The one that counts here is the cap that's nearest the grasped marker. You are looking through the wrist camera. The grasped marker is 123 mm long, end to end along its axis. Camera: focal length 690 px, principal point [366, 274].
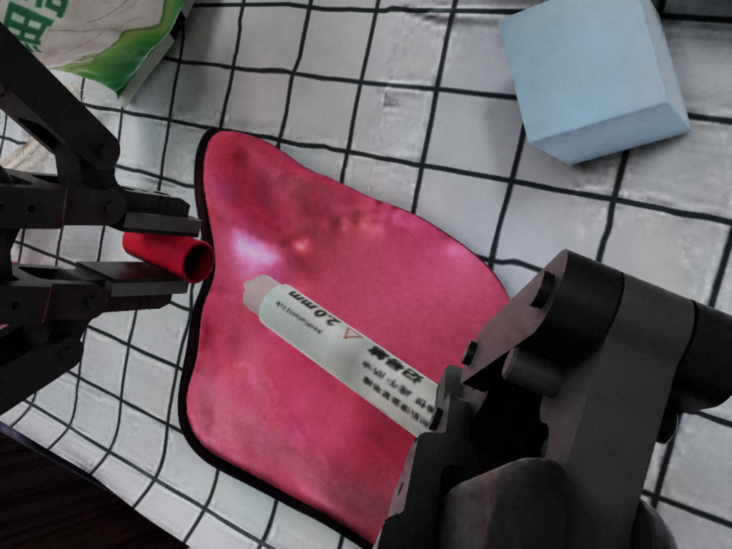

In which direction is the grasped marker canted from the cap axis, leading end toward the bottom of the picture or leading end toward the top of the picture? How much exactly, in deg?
Up, 10.4°
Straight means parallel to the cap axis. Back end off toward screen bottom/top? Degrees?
Toward screen bottom, 10.4°
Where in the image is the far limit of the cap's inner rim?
[210, 267]
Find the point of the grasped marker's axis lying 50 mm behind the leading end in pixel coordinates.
[352, 358]
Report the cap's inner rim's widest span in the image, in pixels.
37 px
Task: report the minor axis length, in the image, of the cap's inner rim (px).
27 px
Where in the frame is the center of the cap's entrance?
[198, 263]
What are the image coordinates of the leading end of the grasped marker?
[246, 283]
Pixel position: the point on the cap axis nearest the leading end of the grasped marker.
[262, 288]
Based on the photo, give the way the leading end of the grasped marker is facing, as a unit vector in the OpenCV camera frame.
[-0.72, -0.44, 0.53]
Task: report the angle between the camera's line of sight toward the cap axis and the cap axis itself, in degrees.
45.8°
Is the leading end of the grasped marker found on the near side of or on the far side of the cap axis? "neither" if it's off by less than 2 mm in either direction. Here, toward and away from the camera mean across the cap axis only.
Near side
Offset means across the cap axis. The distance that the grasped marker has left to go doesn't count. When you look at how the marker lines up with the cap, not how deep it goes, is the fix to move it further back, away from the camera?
Yes
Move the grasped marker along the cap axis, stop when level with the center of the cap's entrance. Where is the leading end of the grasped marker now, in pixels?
[180, 257]
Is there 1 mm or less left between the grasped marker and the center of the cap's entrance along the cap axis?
No
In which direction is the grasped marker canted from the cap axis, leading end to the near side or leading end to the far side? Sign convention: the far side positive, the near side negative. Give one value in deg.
0.7
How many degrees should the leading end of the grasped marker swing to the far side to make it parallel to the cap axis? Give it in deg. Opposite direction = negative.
-0.7
